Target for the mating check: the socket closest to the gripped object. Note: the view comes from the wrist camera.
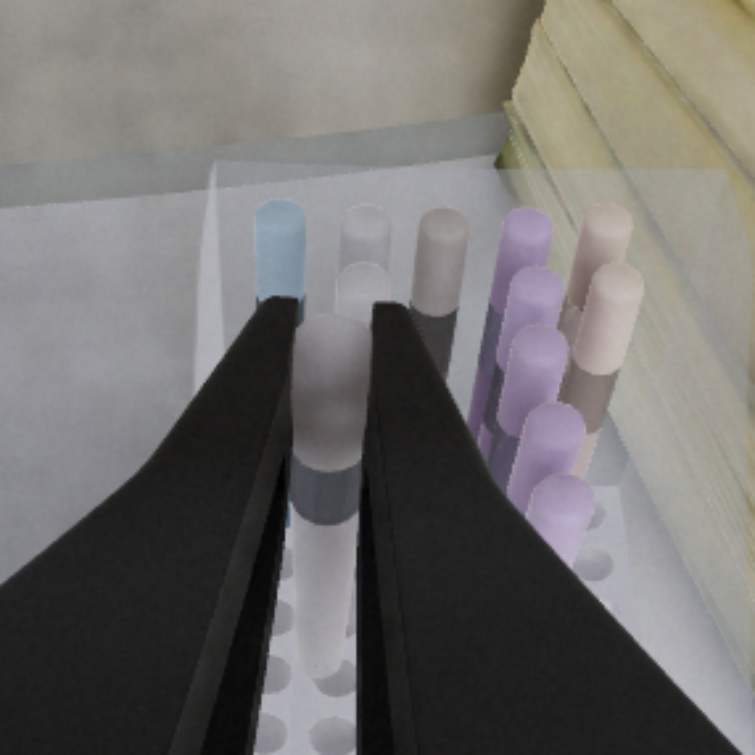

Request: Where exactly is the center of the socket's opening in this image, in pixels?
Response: [336, 676]

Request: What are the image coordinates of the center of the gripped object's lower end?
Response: [319, 659]

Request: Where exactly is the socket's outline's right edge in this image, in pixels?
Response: [361, 677]

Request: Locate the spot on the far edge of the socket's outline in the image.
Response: [338, 655]

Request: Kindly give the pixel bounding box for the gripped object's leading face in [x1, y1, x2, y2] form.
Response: [296, 638, 342, 680]

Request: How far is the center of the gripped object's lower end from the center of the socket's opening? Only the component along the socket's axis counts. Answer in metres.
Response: 0.0144 m

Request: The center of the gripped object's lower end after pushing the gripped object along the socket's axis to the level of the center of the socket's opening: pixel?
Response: [317, 687]

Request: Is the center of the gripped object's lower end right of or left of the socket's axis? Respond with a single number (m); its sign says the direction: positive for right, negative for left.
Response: -0.0036

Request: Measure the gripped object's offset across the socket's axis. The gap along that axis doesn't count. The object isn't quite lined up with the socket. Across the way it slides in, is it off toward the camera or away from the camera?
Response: toward

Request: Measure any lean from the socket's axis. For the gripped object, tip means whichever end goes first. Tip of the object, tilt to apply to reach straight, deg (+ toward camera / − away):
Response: 13°
